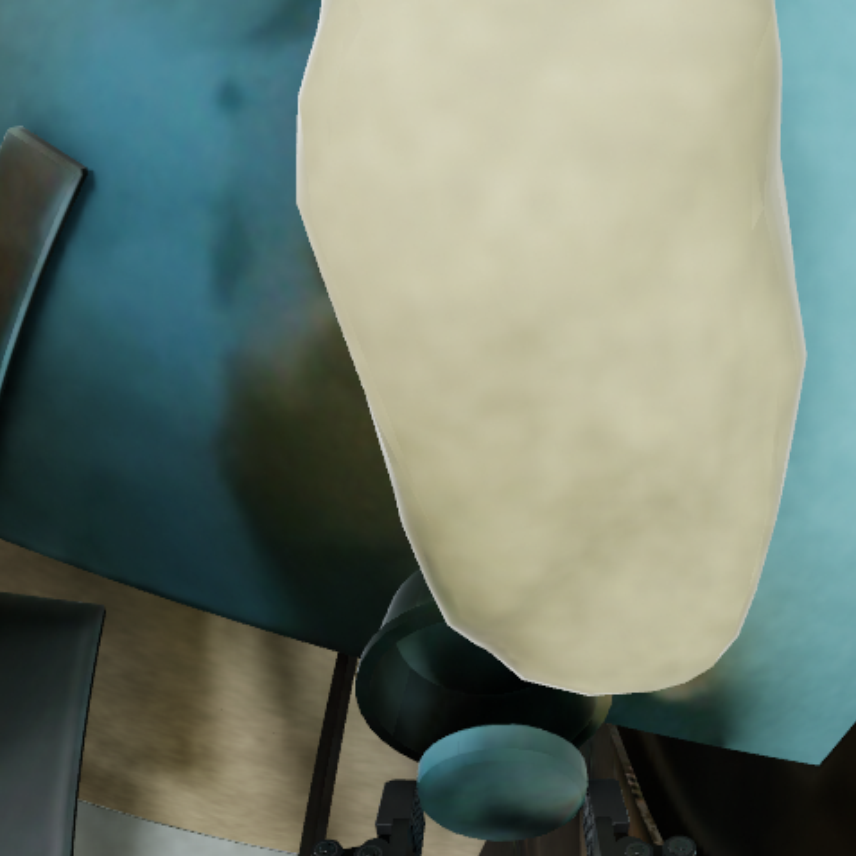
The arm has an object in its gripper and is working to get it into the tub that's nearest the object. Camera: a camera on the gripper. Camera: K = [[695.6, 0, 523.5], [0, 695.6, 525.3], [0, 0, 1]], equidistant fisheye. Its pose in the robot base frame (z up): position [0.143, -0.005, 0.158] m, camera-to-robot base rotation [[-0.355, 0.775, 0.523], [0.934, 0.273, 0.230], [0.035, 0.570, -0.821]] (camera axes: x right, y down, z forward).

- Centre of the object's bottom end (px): x=502, y=769
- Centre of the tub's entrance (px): x=483, y=701
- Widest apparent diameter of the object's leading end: 162 px
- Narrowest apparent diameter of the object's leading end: 90 px
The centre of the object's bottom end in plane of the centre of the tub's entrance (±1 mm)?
No
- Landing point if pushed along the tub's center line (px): x=501, y=711
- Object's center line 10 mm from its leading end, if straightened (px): x=502, y=800
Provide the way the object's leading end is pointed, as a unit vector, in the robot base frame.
[-0.02, 0.00, -1.00]
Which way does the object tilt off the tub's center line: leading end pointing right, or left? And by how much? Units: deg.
0°
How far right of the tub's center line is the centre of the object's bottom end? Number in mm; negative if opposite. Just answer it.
4.9
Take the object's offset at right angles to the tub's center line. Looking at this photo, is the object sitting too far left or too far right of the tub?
It's sitting too far right.
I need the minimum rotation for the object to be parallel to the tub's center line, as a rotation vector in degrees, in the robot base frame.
[0, -1, 0]
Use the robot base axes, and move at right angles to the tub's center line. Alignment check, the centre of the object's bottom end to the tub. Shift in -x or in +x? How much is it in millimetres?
-x, 2.4 mm
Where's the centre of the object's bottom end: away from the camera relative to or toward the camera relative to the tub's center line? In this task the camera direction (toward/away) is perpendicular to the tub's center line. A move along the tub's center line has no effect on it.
Away
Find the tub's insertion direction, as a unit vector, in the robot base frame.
[0.00, 0.00, -1.00]
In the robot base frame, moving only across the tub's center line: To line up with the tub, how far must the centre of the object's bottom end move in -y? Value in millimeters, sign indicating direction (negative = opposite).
6.0
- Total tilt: 1°
